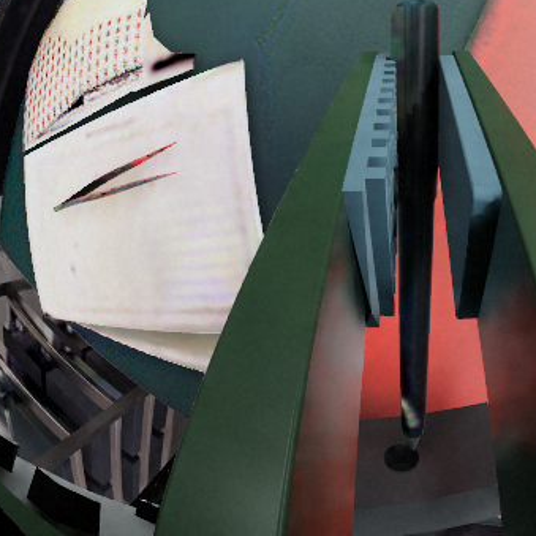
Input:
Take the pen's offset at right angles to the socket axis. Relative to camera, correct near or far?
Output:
Near
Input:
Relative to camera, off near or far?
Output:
Far
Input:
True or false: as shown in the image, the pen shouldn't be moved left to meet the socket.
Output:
False
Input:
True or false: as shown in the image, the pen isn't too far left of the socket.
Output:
True
